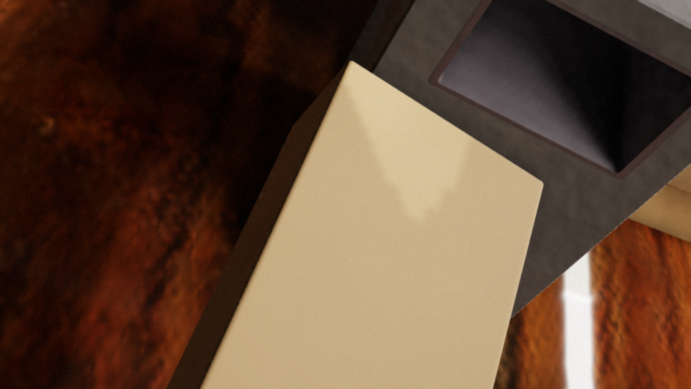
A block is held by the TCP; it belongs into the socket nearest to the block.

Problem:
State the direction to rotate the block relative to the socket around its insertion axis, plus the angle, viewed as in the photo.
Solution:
counterclockwise, 7.5°

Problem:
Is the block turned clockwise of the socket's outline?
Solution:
Yes.

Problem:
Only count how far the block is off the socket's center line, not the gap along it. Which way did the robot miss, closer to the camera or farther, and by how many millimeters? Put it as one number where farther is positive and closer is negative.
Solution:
-0.8 mm

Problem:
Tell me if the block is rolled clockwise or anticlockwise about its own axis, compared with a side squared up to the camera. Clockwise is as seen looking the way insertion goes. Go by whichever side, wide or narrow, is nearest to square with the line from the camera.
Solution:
clockwise

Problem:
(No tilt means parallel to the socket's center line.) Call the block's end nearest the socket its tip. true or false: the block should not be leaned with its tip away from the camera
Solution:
false

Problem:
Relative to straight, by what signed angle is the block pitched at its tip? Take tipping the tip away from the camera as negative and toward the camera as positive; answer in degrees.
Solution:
+8.1°

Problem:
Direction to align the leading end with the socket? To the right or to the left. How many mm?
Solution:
15.4 mm right

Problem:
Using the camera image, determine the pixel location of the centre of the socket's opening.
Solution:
(566,84)

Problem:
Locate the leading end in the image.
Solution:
(414,152)

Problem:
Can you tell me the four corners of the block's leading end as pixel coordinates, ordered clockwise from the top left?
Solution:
(350,57), (546,181), (466,230), (292,124)

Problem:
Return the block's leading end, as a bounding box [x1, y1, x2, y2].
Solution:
[292, 57, 546, 230]

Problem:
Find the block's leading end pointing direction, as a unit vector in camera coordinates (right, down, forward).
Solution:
[0.33, -0.78, 0.53]

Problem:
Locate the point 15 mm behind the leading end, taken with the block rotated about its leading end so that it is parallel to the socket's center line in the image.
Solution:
(384,255)

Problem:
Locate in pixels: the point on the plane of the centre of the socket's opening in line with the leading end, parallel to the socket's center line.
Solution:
(441,57)
